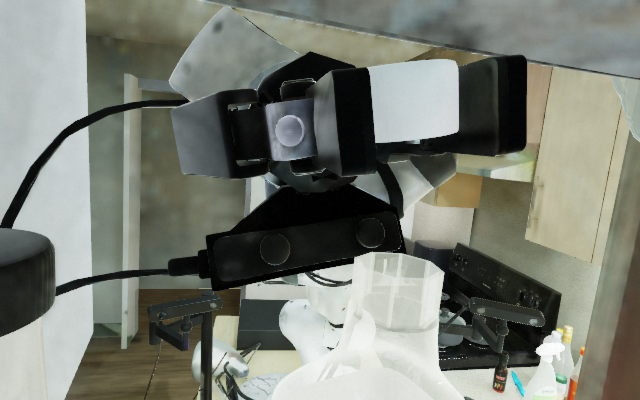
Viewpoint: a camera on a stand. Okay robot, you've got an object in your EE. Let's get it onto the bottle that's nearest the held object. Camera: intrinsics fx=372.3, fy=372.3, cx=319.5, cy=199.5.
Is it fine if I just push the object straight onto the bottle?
No. Tilt the object's top 9 degrees to the right and 8 degrees away from the viewer, pivoting on its leading end. Move the object 4.0 mm to the right and 2.6 mm away from the viewer. Then guide it straight on.
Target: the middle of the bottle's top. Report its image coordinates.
[398, 264]
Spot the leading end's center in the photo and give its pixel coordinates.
[397, 135]
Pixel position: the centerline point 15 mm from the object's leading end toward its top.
[394, 76]
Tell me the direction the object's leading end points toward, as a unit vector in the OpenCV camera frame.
[0.11, 0.96, 0.24]
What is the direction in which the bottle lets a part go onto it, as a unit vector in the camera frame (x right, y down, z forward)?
[-0.08, 0.98, 0.15]
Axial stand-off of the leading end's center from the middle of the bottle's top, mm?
35.9 mm
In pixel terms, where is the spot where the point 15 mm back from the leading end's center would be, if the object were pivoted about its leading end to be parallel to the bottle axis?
[404, 76]
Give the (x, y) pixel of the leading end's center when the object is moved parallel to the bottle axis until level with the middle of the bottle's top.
[383, 265]
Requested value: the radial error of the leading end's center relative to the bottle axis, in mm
4.8 mm
